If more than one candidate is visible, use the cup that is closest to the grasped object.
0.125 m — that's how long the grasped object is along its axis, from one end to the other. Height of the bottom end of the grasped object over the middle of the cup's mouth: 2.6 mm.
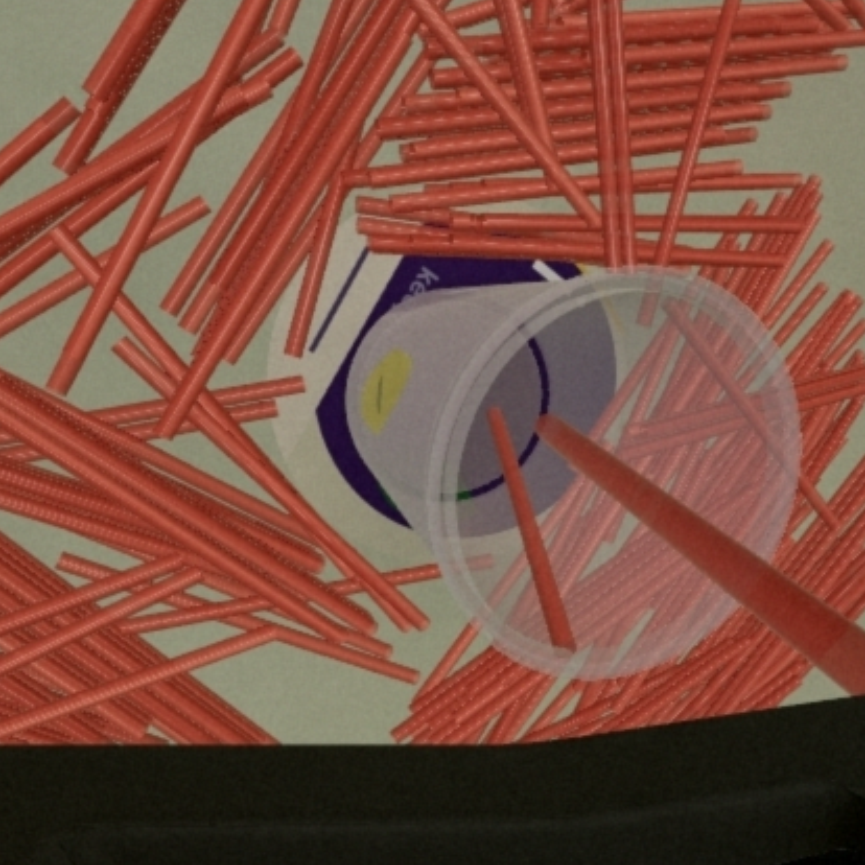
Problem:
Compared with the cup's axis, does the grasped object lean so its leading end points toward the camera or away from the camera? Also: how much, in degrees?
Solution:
6° away

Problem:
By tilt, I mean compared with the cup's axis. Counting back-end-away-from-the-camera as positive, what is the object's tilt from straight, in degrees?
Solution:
-6 degrees
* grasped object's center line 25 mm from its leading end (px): [590, 458]

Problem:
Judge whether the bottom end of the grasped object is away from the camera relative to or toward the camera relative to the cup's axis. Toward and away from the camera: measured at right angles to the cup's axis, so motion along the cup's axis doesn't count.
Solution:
toward

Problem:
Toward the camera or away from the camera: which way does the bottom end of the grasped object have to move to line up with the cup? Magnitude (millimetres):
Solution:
27.8 mm away
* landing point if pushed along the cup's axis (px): [542, 424]
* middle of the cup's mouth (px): [637, 487]
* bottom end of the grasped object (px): [548, 426]

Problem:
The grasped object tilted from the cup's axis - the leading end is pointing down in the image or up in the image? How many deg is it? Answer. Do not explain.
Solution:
5° up

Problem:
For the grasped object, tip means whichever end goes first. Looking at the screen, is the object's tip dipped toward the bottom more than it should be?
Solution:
No
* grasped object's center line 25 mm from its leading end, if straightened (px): [608, 452]
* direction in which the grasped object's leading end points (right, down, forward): [-0.30, -0.32, 0.90]
